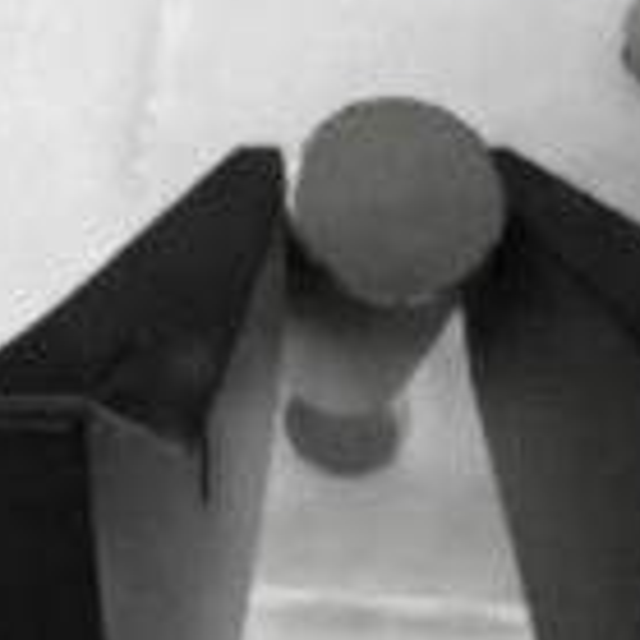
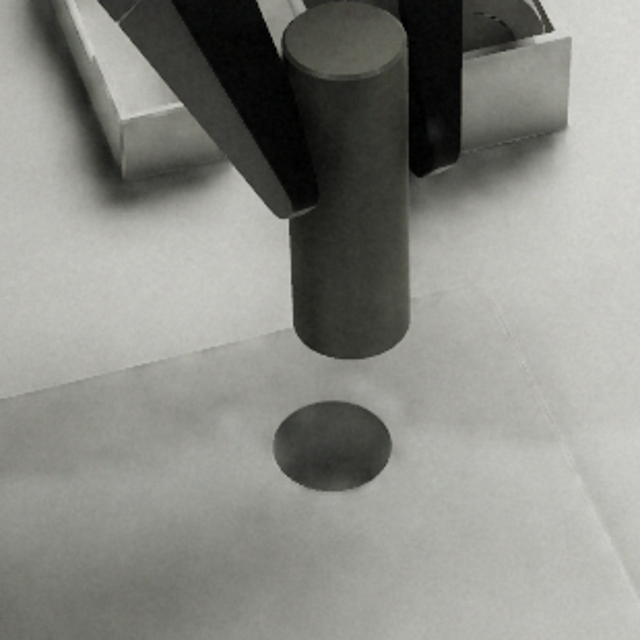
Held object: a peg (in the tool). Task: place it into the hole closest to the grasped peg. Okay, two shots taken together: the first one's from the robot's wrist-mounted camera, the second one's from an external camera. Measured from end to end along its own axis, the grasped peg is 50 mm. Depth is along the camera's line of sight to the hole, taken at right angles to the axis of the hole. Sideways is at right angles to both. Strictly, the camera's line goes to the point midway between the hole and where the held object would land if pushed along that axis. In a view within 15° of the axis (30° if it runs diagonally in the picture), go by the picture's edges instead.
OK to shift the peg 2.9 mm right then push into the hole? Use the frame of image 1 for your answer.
Not yet. Swing the peg's back end 4.7° farther from the camera, pivoting on its lower end. Then make that move, and push it straight in.
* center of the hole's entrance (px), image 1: (347, 412)
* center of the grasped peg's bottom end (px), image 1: (346, 344)
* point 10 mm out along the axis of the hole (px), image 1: (355, 392)
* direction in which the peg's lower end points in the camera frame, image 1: [0.04, 0.37, 0.93]
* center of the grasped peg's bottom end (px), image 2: (351, 322)
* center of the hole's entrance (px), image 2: (332, 445)
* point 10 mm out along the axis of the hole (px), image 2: (331, 399)
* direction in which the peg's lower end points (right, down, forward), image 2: [-0.01, 0.72, 0.69]
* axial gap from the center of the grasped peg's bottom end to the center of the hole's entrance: 26.1 mm
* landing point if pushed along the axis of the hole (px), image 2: (352, 445)
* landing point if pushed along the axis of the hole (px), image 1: (327, 403)

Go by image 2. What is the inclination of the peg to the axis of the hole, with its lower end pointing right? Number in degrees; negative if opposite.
0.8
